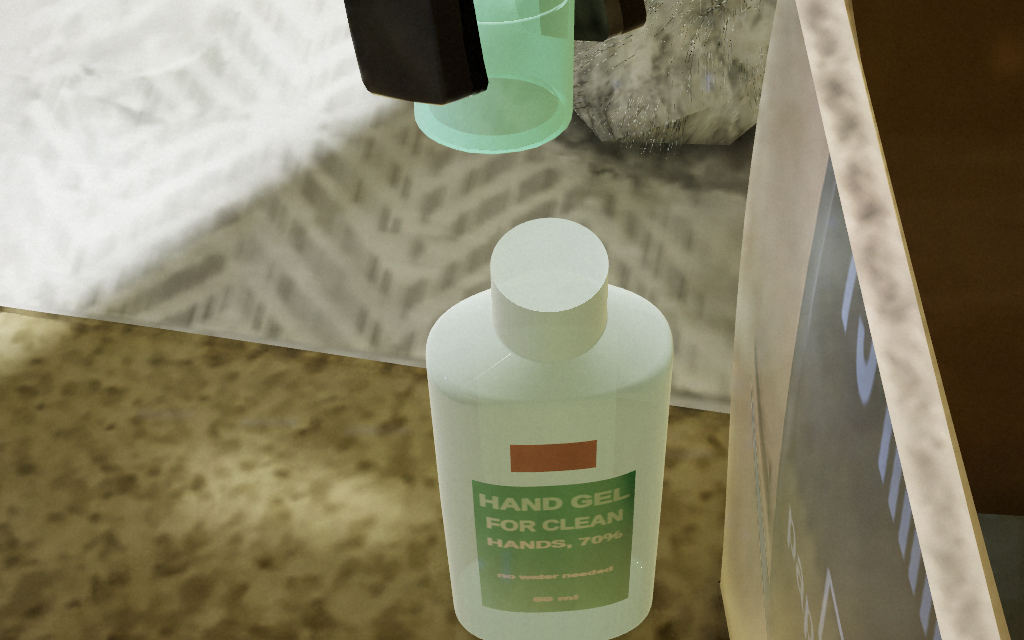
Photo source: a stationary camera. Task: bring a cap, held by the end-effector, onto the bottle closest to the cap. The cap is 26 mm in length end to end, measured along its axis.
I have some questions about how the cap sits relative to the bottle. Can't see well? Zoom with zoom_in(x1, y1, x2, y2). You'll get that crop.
zoom_in(220, 0, 670, 450)
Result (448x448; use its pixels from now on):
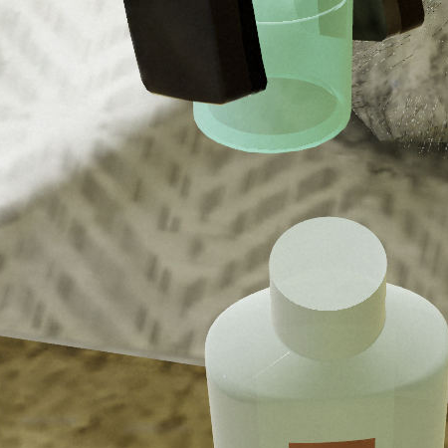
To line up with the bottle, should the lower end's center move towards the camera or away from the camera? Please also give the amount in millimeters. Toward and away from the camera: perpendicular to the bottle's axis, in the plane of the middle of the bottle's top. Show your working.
Lower end at (272, 114), bottle at (327, 262)
Gap along the axis ≈ 23.2 mm
Pushed straight on, it lands at (277, 214)
Its miss has a component of 50.0 px away from the camera
Scale that way ≈ 5.29 px/mm
Offset = 50.0 / 5.29 = 9.5 mm
Answer: Towards, 9.5 mm
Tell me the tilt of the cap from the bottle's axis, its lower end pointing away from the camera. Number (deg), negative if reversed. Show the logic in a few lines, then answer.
Lower end at (272, 114)
10 mm back along its center line: (271, 52)
If it were straight, that would be at (270, 67)
The difference has a component of 17.0 px away from the camera
At about 5.34 px/mm, that's 17.0 / 5.34 = 3.2 mm
Its top leans asin(3.2 / 10) = 19° that way, so its lower end points towards the camera
Answer: -19
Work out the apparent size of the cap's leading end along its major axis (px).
156 px
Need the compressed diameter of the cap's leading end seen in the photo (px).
80 px
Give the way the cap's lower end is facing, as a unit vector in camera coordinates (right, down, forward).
[0.00, 0.81, 0.59]
